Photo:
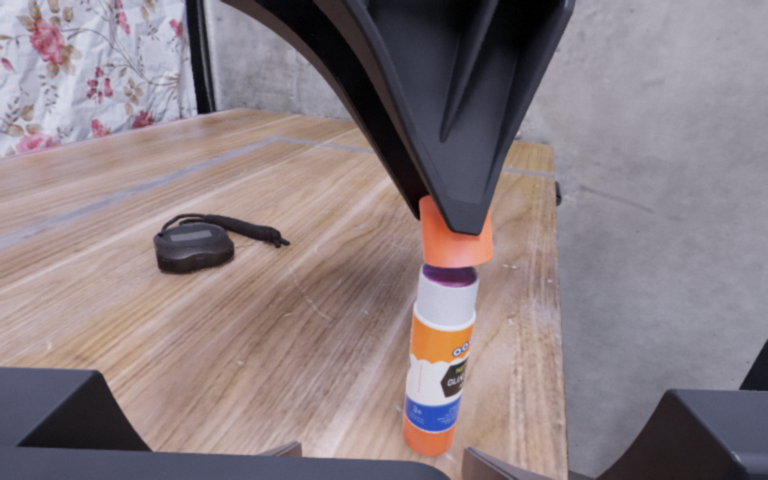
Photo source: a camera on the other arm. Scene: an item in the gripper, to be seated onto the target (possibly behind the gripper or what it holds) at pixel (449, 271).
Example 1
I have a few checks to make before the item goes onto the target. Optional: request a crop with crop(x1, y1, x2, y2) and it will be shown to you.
crop(400, 200, 540, 340)
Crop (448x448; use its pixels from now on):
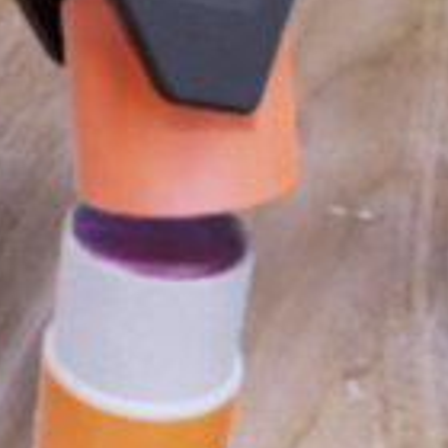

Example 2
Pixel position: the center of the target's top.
(159, 230)

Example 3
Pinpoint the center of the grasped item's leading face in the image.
(185, 183)

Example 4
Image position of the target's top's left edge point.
(64, 216)

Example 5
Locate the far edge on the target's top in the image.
(165, 185)

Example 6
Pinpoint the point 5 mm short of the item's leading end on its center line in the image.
(182, 144)

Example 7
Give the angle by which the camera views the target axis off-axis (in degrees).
60.2

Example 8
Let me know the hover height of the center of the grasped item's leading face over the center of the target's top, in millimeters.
9

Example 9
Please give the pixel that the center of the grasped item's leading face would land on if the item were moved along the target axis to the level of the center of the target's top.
(176, 245)

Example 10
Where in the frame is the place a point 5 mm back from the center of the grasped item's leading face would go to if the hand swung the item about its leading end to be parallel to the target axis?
(190, 147)

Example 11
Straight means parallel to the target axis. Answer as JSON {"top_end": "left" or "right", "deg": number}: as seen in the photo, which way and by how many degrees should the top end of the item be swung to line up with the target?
{"top_end": "right", "deg": 11.8}

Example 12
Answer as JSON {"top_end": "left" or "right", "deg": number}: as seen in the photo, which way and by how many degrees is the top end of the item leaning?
{"top_end": "left", "deg": 11.8}

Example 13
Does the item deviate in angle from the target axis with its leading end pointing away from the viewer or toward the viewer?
Toward

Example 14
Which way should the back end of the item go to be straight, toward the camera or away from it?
Toward the camera, by 10.7°.

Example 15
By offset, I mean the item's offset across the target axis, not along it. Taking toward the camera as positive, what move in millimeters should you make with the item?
-3 mm

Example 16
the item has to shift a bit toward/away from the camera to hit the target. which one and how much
away, 3 mm
